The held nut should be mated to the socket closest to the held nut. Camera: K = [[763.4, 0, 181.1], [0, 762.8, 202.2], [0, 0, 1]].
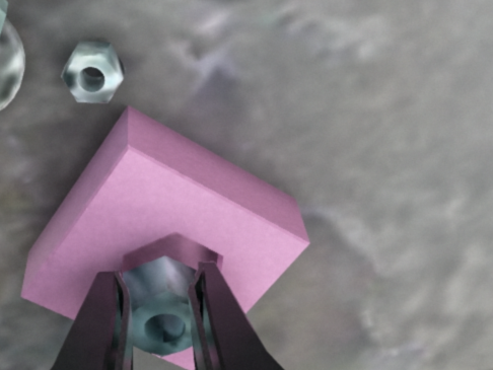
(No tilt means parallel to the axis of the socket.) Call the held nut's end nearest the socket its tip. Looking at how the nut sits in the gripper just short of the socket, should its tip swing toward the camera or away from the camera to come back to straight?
Its tip should swing 5° away from the camera.
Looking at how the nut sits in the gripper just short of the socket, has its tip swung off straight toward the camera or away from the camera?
Its tip has swung 5° toward the camera.
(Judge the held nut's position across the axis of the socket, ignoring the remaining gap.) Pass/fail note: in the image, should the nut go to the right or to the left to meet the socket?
To the right
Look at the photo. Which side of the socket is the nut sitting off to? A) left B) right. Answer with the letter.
A
